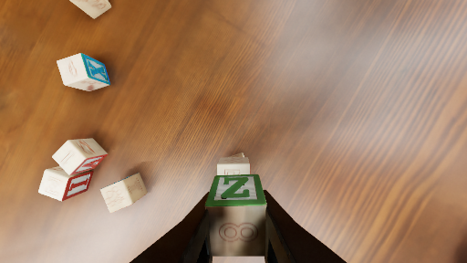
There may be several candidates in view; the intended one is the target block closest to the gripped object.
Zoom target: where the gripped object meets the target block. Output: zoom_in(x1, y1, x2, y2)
zoom_in(190, 140, 310, 260)
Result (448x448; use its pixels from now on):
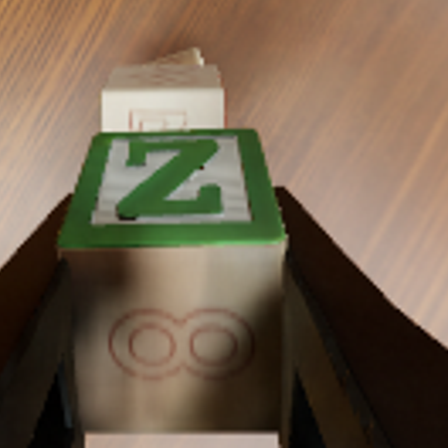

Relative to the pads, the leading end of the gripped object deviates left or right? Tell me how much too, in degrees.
0°

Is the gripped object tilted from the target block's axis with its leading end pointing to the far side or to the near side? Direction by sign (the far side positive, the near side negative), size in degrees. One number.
-10

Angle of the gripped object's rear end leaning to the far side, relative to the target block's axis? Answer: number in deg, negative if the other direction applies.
10

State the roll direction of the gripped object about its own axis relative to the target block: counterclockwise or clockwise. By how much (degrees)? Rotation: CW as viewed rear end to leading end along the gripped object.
2° counterclockwise

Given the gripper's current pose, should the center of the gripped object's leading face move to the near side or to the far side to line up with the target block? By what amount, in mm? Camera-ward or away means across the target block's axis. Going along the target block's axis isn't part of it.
1.0 mm to the far side

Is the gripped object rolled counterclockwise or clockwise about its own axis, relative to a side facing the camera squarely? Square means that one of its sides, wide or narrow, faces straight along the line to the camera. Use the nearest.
Counterclockwise

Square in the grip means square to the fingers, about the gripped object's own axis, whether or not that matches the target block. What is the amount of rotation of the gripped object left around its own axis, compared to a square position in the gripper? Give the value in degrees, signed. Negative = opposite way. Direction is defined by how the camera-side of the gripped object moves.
2
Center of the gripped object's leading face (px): (178, 201)
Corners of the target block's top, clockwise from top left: (99, 90), (225, 88), (227, 208), (102, 209)
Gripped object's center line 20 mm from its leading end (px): (177, 283)
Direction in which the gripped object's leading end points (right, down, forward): [0.04, -0.19, 0.98]
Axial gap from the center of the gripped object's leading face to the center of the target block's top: 29.4 mm
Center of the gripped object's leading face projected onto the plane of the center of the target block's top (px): (178, 146)
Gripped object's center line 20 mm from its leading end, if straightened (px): (178, 262)
